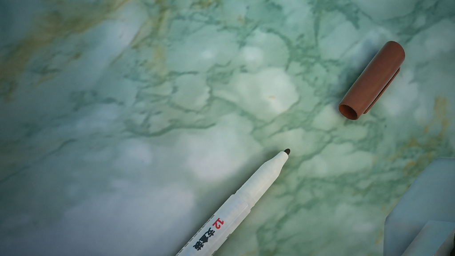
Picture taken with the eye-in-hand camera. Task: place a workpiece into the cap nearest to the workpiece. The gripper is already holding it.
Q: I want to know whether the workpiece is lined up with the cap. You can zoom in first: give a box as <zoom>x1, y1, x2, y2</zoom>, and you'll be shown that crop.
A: <zoom>230, 60, 390, 220</zoom>
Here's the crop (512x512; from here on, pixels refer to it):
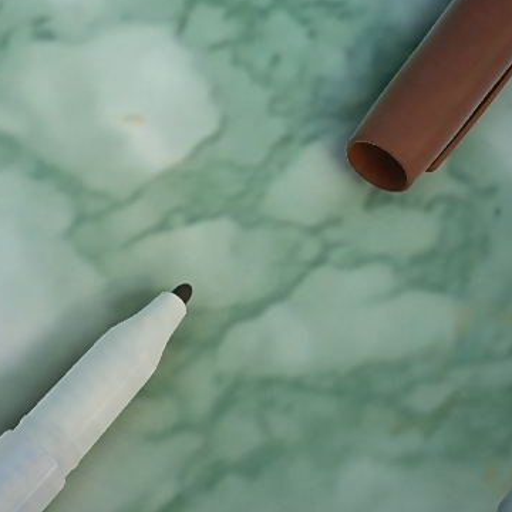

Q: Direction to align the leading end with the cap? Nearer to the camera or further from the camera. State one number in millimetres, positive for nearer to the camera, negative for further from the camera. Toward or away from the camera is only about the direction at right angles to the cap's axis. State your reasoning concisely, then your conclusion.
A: Leading end at (190,285), cap at (377,166)
Gap along the axis ≈ 31.8 mm
Pushed straight in, it lands at (321,122)
Its miss has a component of 1.4 px nearer to the camera
Scale that way ≈ 3.64 px/mm
Offset = 1.4 / 3.64 = 0.4 mm
So: -0.4

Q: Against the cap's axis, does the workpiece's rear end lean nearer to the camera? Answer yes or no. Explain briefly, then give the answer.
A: If it were straight, the workpiece would be seen about 67° from end-on
It's seen about 63° from end-on
Its rear end leans 67 - 63 = 4° nearer to the camera, so its leading end points further from the camera
So: yes

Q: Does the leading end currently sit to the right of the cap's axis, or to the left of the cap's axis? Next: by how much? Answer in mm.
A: 9.9 mm left

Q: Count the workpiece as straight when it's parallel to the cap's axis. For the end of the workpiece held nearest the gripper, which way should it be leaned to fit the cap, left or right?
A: right

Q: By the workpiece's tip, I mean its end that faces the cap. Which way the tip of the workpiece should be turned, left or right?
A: It should be turned to the left.
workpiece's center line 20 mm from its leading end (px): (97,388)
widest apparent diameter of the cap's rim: 68 px
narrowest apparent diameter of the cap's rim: 34 px
